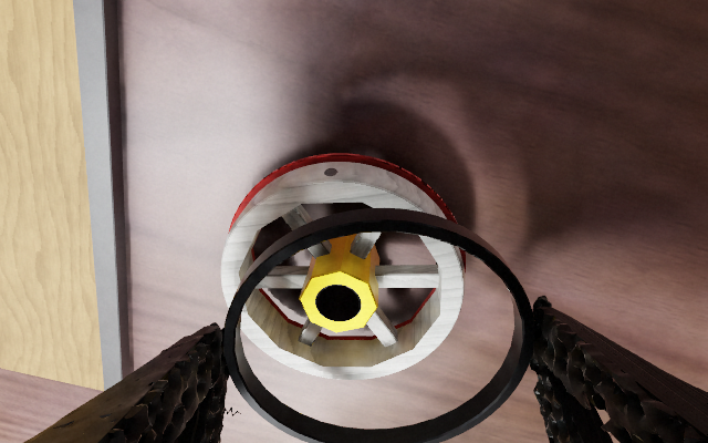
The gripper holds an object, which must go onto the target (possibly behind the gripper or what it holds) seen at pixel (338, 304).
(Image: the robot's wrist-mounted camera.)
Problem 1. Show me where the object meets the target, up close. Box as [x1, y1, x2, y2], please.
[200, 13, 630, 443]
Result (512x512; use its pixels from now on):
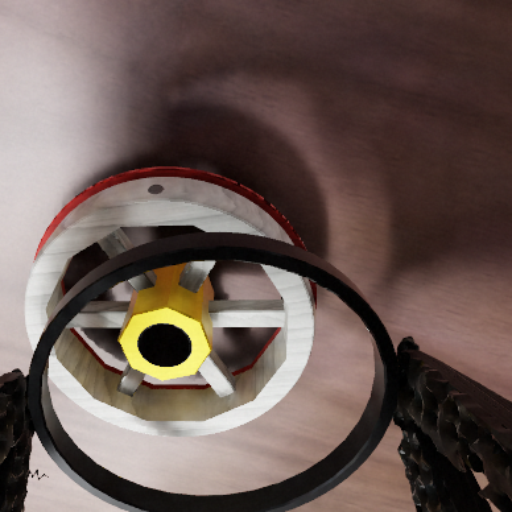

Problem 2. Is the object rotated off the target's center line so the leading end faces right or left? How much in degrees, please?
left, 5 deg

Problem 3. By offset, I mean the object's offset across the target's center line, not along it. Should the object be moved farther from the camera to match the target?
No

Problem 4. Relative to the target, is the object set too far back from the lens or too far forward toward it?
Too far back from the lens, 4.3 mm.

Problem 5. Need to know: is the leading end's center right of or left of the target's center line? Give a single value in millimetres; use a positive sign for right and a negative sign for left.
10.5

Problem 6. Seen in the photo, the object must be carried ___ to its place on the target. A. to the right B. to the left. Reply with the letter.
B
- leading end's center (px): [211, 388]
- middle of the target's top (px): [165, 346]
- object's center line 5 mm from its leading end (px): [212, 406]
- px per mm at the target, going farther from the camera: 3.7
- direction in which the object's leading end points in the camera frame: [-0.01, -0.46, 0.89]
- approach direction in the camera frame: [0.07, -0.45, 0.89]
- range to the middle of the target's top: 10.5 cm
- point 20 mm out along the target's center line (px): [152, 417]
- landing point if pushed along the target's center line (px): [211, 367]
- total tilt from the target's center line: 5 deg
